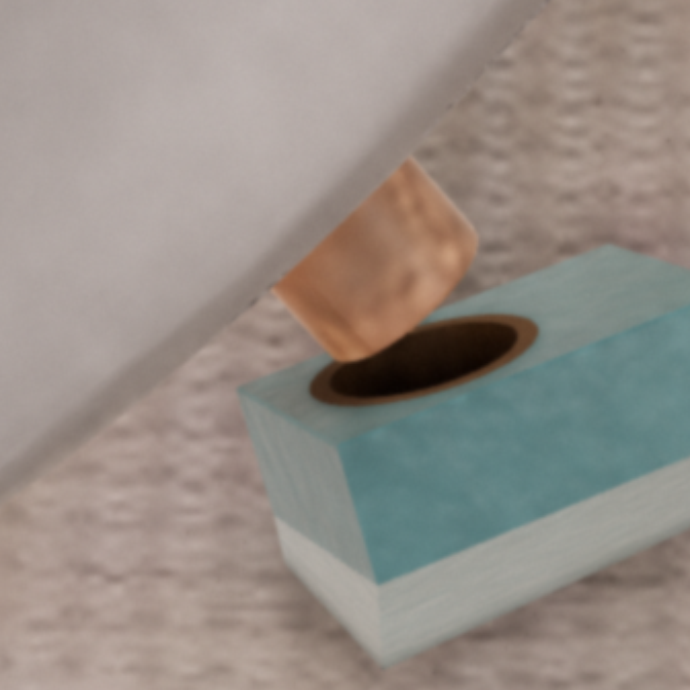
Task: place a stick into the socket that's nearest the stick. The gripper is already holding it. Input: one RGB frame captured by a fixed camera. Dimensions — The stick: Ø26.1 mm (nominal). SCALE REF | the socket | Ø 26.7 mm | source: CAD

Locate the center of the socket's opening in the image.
(423, 358)

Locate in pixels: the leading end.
(406, 296)

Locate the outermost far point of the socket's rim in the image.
(416, 332)

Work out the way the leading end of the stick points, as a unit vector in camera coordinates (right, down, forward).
[0.64, 0.68, 0.35]

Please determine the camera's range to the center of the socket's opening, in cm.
37.8 cm

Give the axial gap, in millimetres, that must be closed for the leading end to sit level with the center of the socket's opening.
9.1 mm

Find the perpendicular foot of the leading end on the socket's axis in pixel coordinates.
(406, 297)

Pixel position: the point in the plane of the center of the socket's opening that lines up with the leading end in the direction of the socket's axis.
(423, 358)

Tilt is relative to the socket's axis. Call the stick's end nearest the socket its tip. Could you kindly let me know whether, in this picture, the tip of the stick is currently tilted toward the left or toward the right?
The tip is tilted toward the right.

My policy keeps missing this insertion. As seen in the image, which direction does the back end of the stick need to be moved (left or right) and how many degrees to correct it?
Right, 25 degrees

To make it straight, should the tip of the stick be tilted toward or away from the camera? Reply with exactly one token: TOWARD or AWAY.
TOWARD

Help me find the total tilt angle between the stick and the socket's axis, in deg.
25
